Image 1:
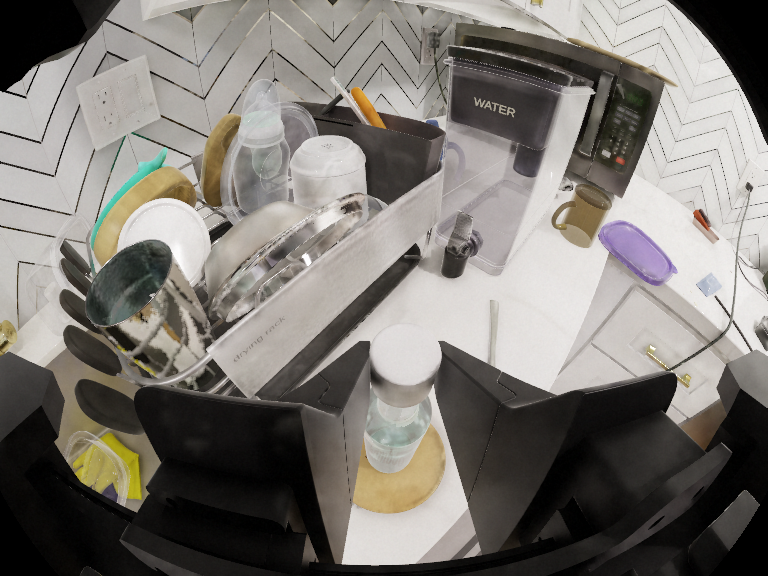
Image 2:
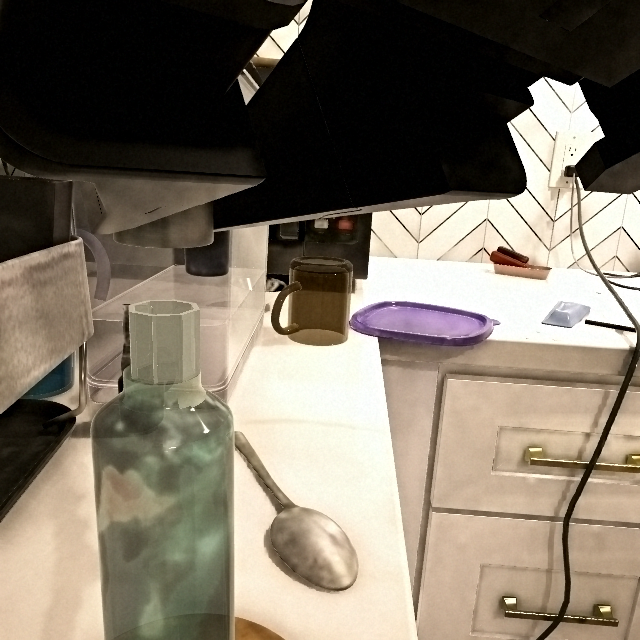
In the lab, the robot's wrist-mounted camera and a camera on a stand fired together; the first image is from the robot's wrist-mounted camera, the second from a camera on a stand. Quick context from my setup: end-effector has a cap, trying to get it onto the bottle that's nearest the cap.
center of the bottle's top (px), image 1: [400, 389]
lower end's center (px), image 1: [401, 378]
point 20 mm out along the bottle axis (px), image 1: [404, 368]
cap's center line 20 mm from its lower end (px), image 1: [405, 352]
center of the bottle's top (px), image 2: [164, 307]
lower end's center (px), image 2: [164, 240]
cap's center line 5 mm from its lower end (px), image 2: [164, 219]
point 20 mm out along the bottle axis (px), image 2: [162, 227]
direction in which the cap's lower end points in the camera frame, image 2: [-0.06, 0.96, 0.28]
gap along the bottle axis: 17.1 mm
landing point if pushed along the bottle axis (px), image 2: [166, 310]
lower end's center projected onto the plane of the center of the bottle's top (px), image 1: [398, 395]

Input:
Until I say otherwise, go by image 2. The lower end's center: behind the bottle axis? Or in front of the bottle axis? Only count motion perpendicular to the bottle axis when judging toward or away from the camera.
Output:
in front

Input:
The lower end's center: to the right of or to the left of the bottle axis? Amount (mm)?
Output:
right, 0.4 mm

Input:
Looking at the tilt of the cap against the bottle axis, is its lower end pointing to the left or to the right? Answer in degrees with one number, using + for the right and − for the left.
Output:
0

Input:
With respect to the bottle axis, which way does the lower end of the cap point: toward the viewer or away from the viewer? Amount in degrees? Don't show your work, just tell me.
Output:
away, 1°
